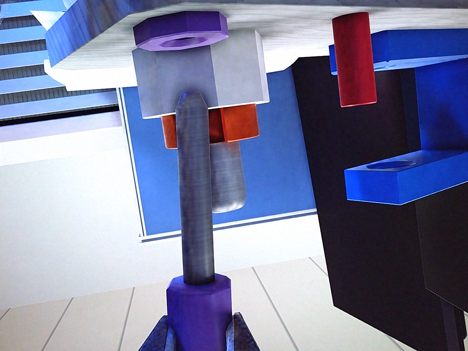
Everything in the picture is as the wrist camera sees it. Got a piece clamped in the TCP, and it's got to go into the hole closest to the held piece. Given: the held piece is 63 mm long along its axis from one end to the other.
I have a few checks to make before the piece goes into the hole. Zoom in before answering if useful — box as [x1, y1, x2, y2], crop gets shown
[70, 0, 310, 240]
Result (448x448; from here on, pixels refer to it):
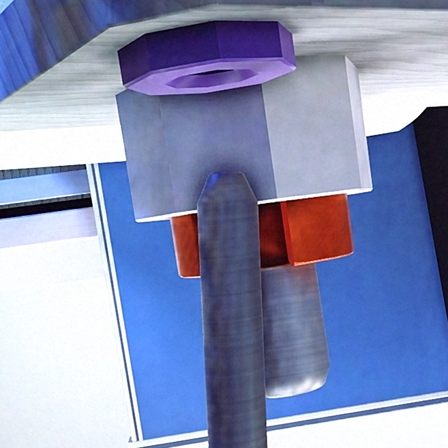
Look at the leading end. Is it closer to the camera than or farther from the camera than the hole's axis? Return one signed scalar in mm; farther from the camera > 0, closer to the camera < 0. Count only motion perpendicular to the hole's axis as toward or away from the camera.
1.7
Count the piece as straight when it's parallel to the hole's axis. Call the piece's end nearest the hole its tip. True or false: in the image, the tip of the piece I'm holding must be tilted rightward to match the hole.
False
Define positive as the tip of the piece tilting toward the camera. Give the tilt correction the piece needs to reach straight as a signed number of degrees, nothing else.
2
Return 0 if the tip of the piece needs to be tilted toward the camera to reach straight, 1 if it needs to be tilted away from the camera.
0
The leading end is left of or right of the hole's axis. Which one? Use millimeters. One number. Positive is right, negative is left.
0.1
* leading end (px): (226, 172)
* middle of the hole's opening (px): (211, 79)
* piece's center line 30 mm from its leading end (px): (237, 430)
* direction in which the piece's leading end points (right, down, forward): [-0.04, -1.00, -0.09]
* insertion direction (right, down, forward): [-0.13, -0.98, -0.13]
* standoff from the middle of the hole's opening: 10.2 mm
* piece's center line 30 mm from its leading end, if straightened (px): (263, 425)
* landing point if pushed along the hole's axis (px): (212, 81)
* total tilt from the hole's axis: 6°
